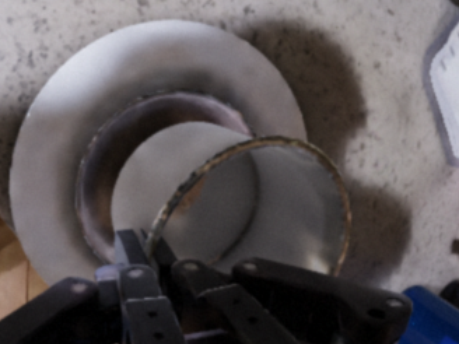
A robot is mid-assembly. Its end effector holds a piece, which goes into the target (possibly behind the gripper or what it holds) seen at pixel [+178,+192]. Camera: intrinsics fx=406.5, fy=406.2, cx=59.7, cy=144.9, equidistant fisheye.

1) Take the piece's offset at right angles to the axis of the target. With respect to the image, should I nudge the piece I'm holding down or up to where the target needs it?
down
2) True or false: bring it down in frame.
True
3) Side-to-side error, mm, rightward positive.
-4.7 mm
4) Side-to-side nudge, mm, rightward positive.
4.7 mm
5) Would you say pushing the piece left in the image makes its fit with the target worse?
Yes
